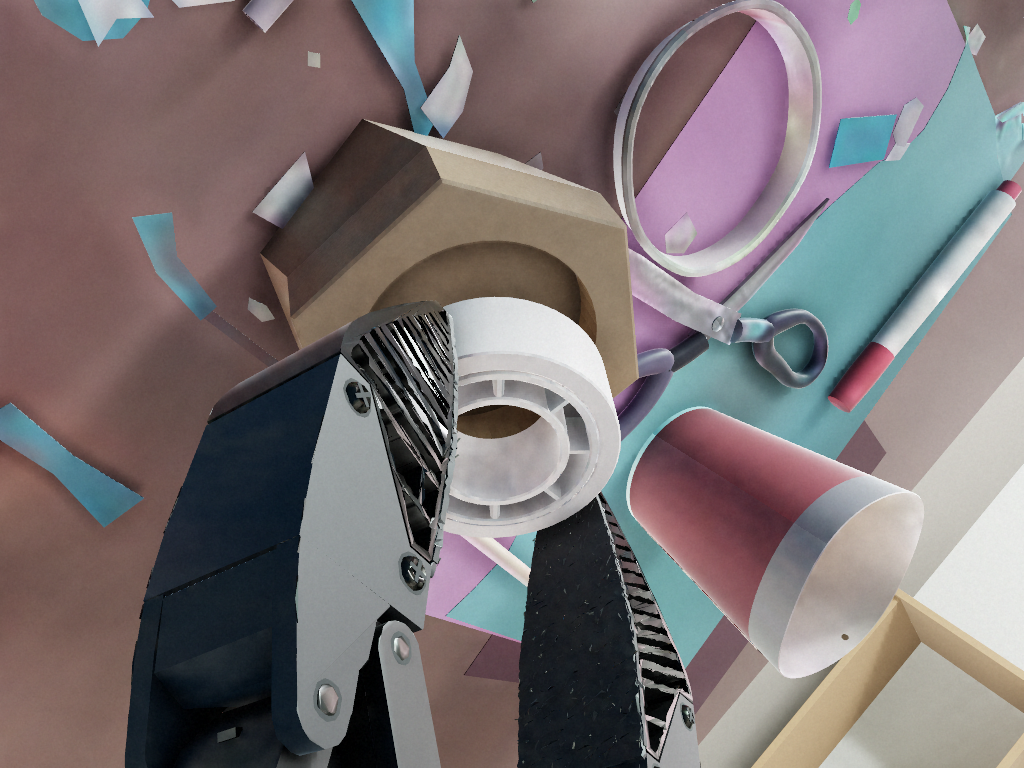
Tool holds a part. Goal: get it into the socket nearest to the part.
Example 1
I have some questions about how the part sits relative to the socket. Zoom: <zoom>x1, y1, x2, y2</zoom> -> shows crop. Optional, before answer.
<zoom>280, 140, 660, 520</zoom>
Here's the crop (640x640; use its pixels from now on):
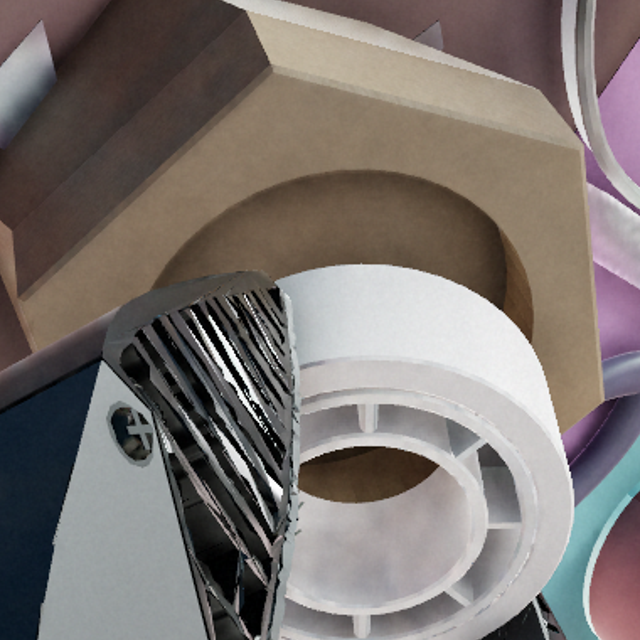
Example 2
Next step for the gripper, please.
Swing the part's tail end 10 degrees right, pivoting on its leading end. Shift the part 3.3 mm towards the camera. Then push it straight in.
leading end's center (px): (357, 427)
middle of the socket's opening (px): (337, 356)
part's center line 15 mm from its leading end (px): (363, 501)
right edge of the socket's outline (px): (529, 281)
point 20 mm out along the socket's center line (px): (371, 441)
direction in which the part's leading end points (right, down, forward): [-0.07, -0.61, 0.79]
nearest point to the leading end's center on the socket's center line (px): (358, 407)
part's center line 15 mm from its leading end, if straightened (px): (384, 497)
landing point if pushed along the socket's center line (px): (337, 376)
